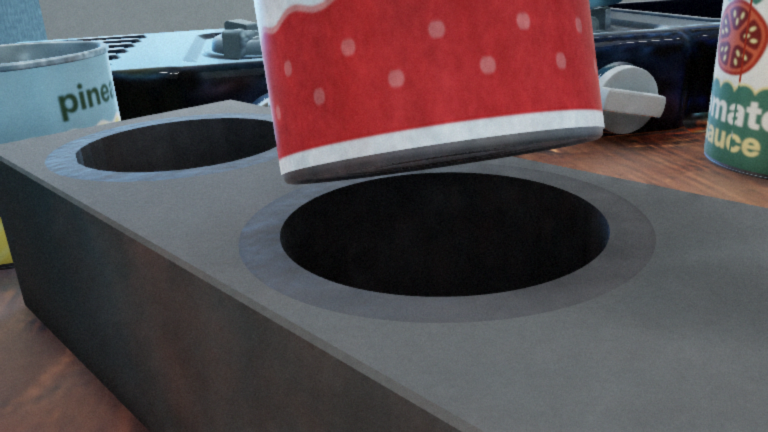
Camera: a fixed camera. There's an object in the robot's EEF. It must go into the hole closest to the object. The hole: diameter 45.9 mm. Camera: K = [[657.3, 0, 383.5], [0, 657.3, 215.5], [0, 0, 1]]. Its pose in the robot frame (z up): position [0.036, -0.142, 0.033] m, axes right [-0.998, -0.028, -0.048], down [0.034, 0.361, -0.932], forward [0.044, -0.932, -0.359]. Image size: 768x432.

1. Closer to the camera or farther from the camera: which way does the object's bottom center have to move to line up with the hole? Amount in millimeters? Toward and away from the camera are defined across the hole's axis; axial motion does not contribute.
0.5 mm closer
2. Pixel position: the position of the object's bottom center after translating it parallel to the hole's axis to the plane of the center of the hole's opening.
[441, 219]
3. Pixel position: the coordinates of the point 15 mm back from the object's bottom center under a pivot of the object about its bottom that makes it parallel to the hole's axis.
[438, 53]
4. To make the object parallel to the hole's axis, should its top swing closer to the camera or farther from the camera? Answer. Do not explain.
closer
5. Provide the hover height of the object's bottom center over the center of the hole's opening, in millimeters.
8.4
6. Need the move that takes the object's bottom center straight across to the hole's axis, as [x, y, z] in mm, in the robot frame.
[0.1, 0.5, 0.0]
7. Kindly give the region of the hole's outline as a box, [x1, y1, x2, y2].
[281, 172, 609, 296]
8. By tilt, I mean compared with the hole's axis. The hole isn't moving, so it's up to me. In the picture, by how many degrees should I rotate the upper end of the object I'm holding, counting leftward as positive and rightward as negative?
-7°
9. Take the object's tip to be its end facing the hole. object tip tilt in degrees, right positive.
7
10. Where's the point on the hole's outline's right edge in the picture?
[605, 217]
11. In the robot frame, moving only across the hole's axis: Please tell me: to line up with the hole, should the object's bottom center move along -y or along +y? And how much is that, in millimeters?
0.5 mm +y
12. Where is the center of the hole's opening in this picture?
[441, 220]
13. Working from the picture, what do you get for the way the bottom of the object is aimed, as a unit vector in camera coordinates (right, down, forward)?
[0.14, 0.99, 0.03]
